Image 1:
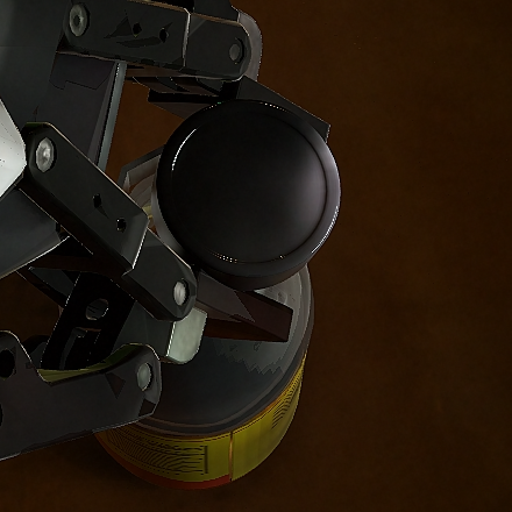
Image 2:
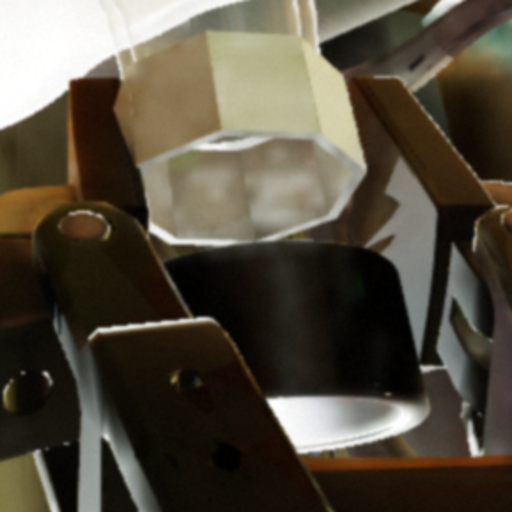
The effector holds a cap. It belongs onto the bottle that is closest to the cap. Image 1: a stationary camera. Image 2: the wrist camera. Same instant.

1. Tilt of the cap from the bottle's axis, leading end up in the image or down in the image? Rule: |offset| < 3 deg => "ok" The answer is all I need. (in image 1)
ok

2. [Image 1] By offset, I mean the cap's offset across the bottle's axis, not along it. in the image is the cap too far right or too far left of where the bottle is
too far right

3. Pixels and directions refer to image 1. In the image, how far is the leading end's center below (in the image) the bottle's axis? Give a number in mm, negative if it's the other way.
0
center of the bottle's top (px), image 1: [180, 213]
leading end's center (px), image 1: [239, 204]
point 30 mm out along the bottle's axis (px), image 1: [177, 179]
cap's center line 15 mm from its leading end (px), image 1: [248, 189]
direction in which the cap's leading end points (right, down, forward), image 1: [-0.07, 0.17, 0.98]
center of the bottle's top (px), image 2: [241, 191]
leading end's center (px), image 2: [255, 284]
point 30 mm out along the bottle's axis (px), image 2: [284, 449]
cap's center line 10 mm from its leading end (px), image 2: [267, 367]
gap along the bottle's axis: 7 mm
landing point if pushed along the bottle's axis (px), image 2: [247, 235]
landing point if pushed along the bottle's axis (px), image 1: [239, 211]
